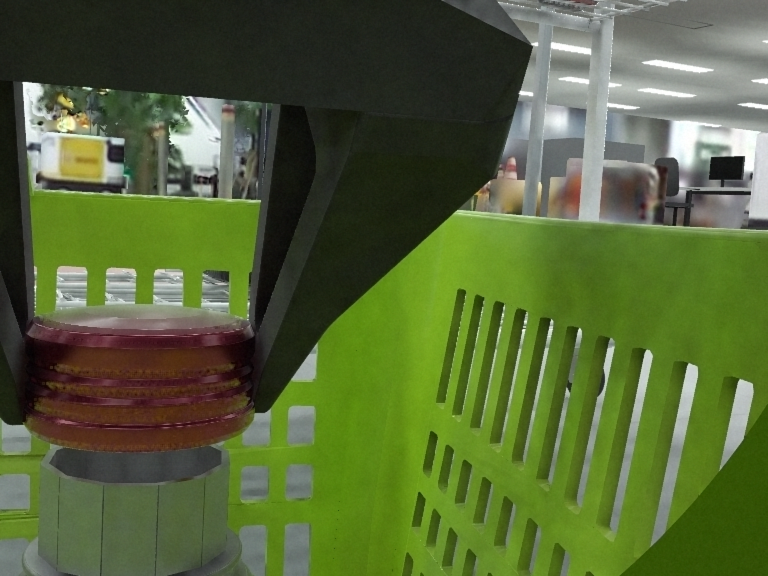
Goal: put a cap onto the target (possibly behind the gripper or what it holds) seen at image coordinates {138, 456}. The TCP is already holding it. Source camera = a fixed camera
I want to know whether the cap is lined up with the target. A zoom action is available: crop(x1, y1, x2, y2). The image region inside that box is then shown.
crop(0, 166, 410, 576)
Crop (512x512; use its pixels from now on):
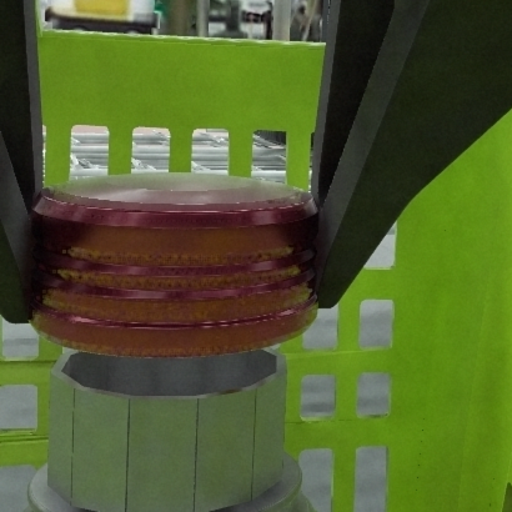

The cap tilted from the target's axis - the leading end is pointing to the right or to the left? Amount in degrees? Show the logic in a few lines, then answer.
Leading end at (176, 322)
20 mm back along its center line: (181, 181)
If it were straight, that would be at (181, 181)
The difference has a component of 0.0 px to the right
At about 7.45 px/mm, that's 0.0 / 7.45 = 0.0 mm
Its rear end leans asin(0.0 / 20) = 0° that way
So: 0°

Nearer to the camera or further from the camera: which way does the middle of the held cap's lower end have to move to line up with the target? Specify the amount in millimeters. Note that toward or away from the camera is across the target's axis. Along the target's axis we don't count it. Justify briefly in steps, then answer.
Leading end at (176, 322), target at (172, 363)
Gap along the axis ≈ 7.1 mm
Pushed straight on, it lands at (174, 372)
Its miss has a component of 9.2 px nearer to the camera
Scale that way ≈ 2.02 px/mm
Offset = 9.2 / 2.02 = 4.6 mm
So: further, 4.6 mm
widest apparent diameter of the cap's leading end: 288 px
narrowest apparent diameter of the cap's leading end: 71 px
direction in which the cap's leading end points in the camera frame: [-0.06, 0.99, 0.10]
